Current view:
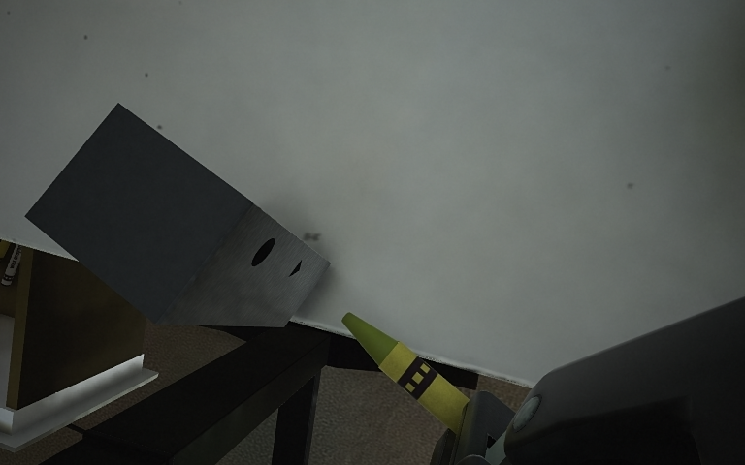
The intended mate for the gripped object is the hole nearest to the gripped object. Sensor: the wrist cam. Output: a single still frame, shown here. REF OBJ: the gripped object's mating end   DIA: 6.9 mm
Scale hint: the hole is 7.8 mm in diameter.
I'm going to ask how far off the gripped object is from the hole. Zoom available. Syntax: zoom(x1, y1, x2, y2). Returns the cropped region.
zoom(240, 145, 560, 465)
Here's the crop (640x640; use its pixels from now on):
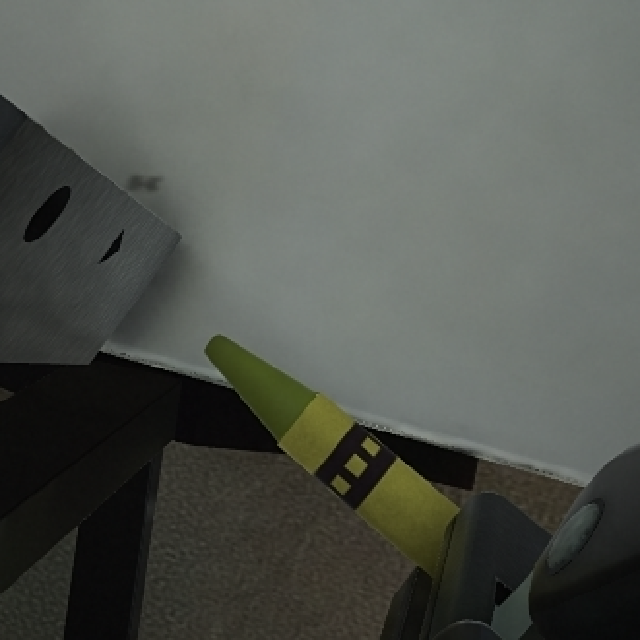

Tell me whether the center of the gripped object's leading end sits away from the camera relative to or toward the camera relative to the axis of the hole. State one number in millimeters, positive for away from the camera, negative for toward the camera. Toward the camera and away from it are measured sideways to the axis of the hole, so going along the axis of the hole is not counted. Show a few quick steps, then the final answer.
Leading end at (210,342), hole at (47,214)
Gap along the axis ≈ 22.4 mm
Pushed straight in, it lands at (64,231)
Its miss has a component of 23.6 px away from the camera
Scale that way ≈ 2.53 px/mm
Offset = 23.6 / 2.53 = 9.3 mm
=> +9.3

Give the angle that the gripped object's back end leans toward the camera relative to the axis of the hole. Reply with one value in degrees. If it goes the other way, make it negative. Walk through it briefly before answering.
If it were straight, the gripped object would be seen about 83° from end-on
It's seen about 82° from end-on
Its back end leans 83 - 82 = 1° toward the camera, so its leading end points away from the camera
=> +1

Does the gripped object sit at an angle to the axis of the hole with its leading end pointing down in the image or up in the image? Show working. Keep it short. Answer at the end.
Leading end at (210,342)
30 mm back along its center line: (412,514)
If it were straight, that would be at (420,501)
The difference has a component of 15.7 px down in the image
At about 9.01 px/mm, that's 15.7 / 9.01 = 1.7 mm
Its back end leans asin(1.7 / 30) = 3° that way, so its leading end points up in the image
=> up

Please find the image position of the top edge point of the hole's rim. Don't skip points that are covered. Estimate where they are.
(69,187)

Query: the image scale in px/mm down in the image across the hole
9.0

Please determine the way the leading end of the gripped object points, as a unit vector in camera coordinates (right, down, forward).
[-0.76, -0.61, 0.20]
